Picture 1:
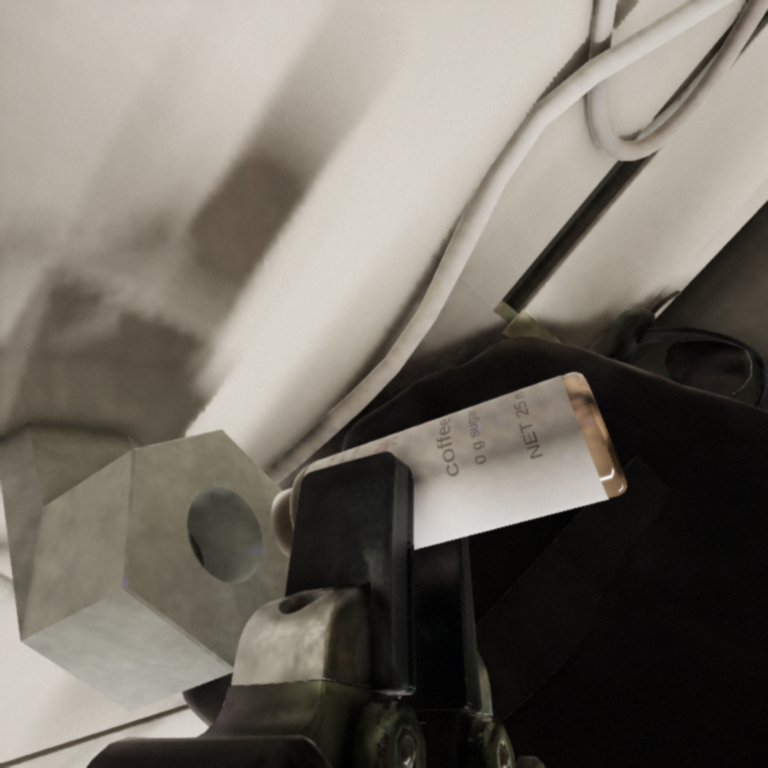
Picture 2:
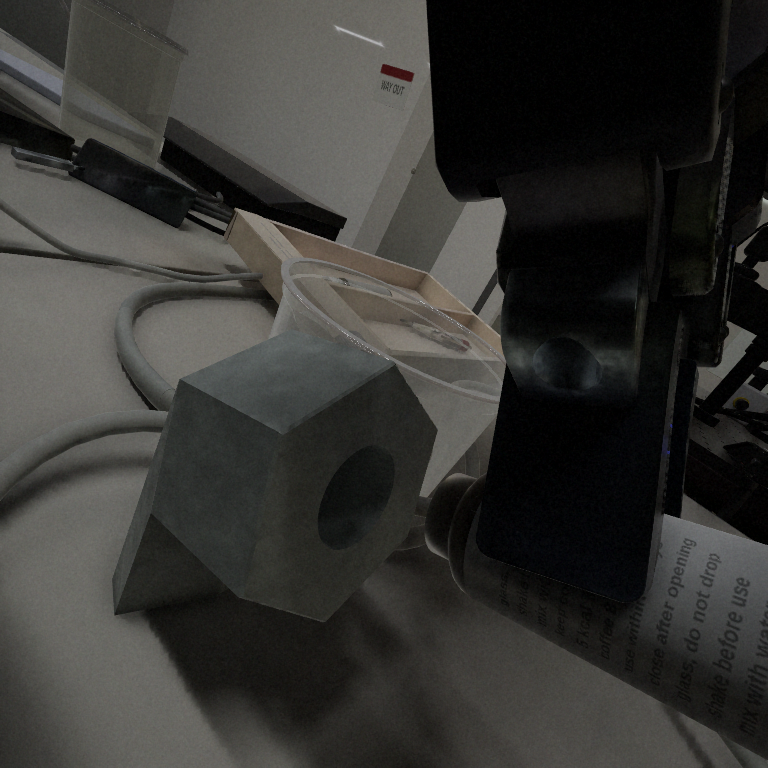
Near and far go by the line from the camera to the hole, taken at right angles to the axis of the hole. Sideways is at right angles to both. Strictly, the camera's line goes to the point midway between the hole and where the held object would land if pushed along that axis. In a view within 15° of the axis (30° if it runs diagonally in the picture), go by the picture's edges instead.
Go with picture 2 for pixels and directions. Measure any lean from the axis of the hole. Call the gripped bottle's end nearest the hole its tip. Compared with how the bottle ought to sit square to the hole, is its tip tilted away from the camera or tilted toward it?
Away from the camera
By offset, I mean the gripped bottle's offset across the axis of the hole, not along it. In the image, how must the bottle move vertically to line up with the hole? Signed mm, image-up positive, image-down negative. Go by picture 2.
-6 mm
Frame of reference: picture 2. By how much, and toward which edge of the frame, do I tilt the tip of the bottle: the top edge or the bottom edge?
4° toward the top edge
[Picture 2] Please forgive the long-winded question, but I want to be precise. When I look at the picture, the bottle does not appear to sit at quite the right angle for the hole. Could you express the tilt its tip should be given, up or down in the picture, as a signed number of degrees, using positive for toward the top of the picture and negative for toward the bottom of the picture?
+4°
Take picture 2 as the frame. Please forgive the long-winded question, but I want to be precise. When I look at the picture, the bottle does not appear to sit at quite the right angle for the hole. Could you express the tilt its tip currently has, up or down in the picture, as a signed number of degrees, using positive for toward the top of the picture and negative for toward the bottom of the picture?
-4°
